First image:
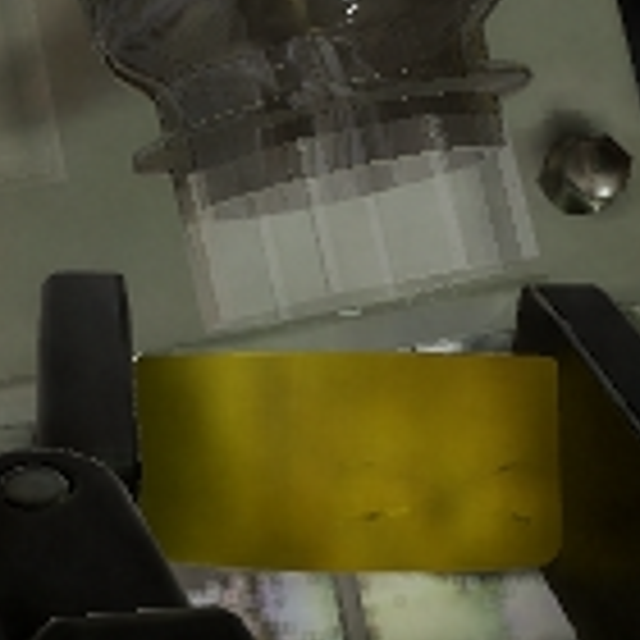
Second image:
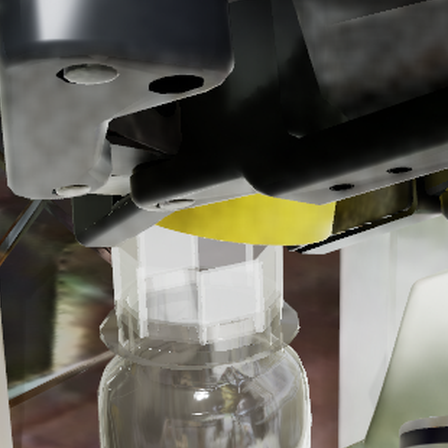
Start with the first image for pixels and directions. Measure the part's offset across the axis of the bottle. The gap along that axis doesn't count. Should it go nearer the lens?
No
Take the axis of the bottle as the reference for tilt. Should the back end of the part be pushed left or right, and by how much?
Right, 11°
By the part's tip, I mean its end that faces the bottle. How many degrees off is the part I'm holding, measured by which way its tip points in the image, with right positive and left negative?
11°
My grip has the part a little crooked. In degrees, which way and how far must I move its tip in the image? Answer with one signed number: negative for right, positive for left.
11°
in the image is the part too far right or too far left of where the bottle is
too far left
